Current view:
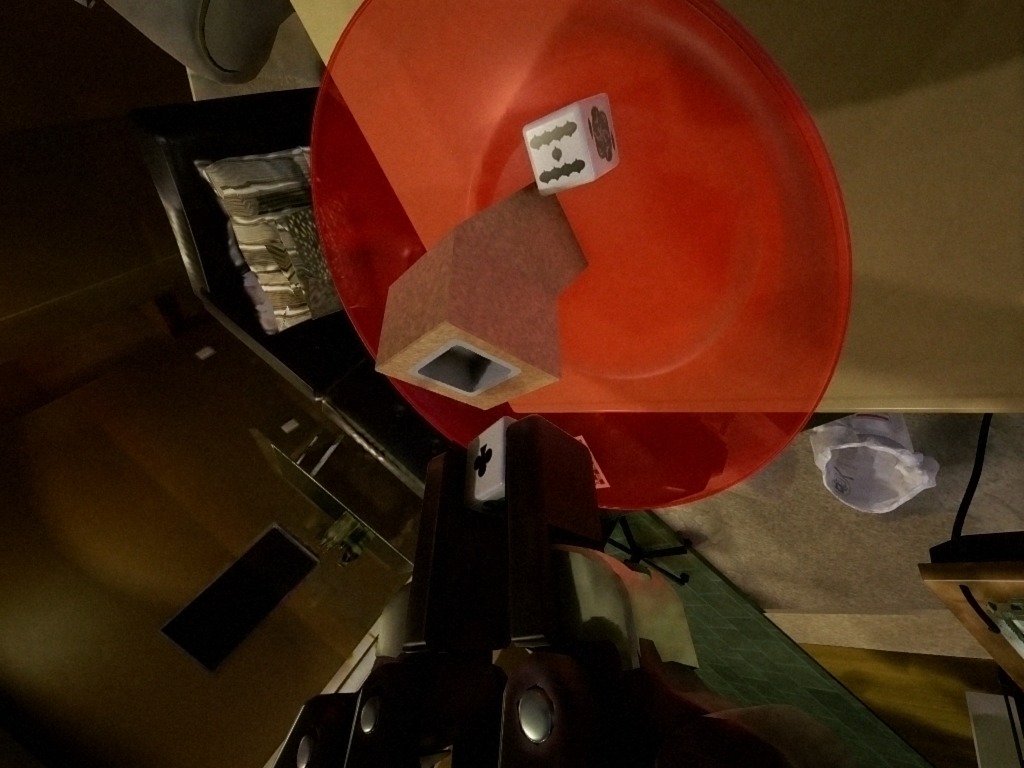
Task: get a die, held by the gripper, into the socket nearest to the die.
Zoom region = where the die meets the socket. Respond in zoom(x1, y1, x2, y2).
zoom(340, 210, 660, 530)
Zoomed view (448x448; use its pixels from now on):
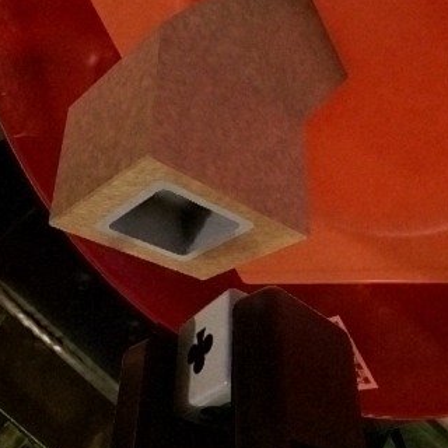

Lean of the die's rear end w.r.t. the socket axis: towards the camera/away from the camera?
towards

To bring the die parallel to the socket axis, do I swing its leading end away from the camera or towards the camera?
towards
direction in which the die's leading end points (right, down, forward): [0.01, -0.78, 0.62]
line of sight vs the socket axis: 62°
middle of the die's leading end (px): [241, 321]
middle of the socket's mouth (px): [174, 226]

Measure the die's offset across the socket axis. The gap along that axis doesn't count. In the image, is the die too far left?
No

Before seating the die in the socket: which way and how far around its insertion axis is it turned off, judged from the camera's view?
counterclockwise 6°

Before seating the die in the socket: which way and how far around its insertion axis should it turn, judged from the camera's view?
clockwise 6°
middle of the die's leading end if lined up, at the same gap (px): [169, 312]
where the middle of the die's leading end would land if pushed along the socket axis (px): [241, 238]
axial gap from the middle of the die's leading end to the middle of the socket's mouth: 15.3 mm

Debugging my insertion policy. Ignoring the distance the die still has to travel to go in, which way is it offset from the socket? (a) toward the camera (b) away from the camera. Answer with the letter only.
b

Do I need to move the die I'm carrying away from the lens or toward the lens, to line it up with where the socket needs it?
I need to move it toward the lens.
